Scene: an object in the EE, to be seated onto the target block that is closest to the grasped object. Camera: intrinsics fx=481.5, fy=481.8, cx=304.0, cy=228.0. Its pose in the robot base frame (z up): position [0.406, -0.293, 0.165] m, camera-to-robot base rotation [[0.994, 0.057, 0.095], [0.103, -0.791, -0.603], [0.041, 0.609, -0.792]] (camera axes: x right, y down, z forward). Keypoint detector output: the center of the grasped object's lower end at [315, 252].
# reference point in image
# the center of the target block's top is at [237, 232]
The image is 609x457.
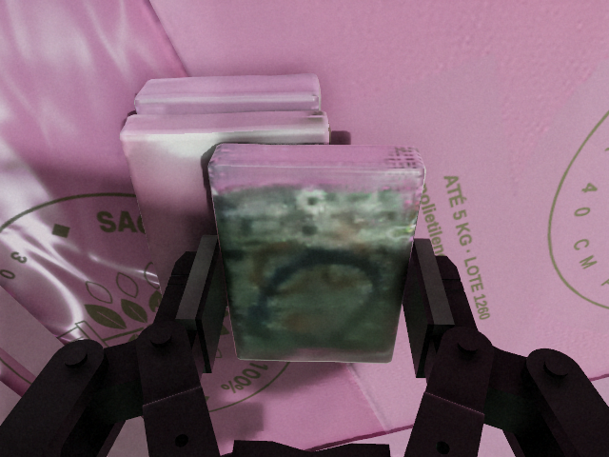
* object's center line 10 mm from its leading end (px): [315, 273]
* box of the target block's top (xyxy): [114, 127, 332, 312]
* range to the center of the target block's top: 15.7 cm
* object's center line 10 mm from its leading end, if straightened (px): [317, 273]
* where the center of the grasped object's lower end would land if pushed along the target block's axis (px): [314, 245]
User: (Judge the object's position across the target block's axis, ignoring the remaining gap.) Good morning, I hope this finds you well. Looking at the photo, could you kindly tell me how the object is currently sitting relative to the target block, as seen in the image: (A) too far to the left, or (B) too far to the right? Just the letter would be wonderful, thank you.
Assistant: B
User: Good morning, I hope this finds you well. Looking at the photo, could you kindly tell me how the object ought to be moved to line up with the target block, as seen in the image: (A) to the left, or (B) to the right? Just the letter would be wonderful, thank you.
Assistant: A
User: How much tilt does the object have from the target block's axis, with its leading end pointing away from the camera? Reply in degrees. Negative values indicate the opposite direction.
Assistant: -1
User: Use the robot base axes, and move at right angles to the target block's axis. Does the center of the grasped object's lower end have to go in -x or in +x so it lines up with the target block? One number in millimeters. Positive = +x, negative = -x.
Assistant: -25.7
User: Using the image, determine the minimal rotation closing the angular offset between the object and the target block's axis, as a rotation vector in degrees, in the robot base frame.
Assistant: [-1, 4, 0]
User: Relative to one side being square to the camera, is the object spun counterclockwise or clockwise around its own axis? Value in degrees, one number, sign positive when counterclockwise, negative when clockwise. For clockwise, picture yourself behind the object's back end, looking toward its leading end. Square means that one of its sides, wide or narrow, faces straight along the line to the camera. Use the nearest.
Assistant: 0
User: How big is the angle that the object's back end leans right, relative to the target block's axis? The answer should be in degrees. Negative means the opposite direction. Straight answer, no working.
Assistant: -4
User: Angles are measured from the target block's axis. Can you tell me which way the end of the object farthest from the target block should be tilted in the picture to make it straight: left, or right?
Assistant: Right
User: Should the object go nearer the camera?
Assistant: Yes
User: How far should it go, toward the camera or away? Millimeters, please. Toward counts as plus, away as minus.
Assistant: +5.1 mm
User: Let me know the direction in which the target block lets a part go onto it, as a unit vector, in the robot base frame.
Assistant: [0.00, 0.00, -1.00]
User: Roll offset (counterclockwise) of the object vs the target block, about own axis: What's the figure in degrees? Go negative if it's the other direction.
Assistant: -1
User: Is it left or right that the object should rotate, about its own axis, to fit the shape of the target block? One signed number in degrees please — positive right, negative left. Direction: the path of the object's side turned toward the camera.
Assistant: -1
